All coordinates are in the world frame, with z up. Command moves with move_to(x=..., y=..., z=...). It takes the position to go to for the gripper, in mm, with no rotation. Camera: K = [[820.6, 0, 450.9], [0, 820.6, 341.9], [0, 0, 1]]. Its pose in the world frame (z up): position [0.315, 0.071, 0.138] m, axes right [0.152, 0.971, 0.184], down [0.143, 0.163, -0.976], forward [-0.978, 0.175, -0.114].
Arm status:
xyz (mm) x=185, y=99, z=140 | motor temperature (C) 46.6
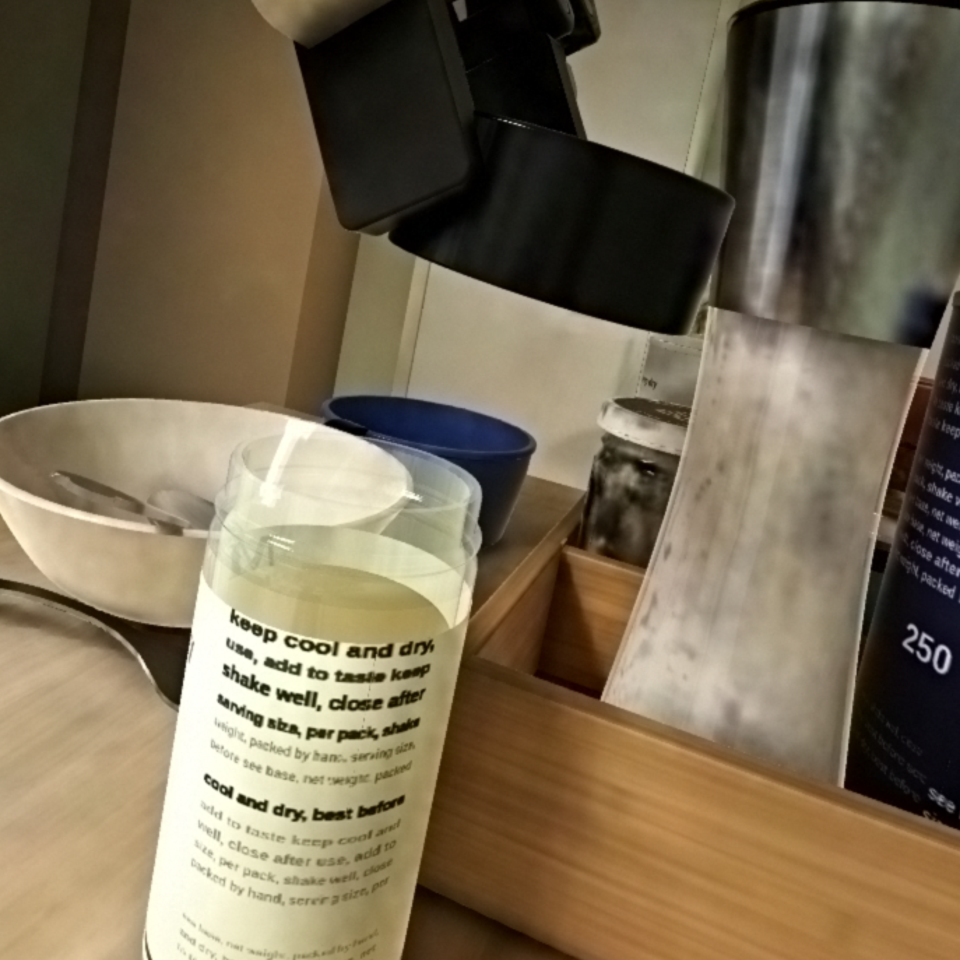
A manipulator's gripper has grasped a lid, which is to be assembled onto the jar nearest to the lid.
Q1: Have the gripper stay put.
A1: move_to(x=185, y=99, z=140)

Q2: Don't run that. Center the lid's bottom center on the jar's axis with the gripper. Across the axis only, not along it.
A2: move_to(x=172, y=78, z=140)
